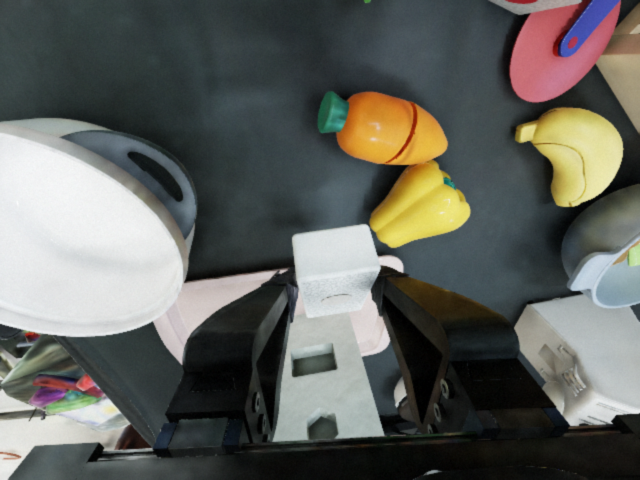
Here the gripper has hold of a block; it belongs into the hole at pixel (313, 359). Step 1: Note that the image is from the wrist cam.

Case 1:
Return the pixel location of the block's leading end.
(331, 297)
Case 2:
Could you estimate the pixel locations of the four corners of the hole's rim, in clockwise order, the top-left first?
(290, 349), (332, 342), (337, 369), (292, 377)
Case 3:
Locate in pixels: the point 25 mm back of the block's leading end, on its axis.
(332, 285)
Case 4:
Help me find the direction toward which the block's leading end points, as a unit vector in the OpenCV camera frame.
[0.03, 0.48, 0.87]
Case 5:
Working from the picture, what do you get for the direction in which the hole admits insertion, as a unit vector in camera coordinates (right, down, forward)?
[0.07, 0.81, 0.59]
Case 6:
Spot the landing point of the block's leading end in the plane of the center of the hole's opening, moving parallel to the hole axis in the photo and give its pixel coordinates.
(335, 355)
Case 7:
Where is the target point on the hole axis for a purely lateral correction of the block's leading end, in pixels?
(304, 301)
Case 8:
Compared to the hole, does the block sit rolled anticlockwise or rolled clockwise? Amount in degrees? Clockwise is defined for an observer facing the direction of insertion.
1.0 degrees clockwise
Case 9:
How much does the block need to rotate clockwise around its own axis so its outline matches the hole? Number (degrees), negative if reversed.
-1.0
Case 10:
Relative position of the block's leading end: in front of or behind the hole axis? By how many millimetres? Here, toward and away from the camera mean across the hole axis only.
1 mm behind
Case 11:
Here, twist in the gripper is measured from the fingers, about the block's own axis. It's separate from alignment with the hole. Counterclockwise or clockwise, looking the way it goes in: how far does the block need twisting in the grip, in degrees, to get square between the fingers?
clockwise, 6.4 degrees
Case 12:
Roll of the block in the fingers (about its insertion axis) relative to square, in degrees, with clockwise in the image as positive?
-6.4°
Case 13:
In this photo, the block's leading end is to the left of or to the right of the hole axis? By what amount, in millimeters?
19 mm right
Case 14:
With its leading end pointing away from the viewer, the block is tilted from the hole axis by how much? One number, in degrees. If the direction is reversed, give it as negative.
25.0
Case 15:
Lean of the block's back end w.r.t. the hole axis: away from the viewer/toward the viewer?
toward
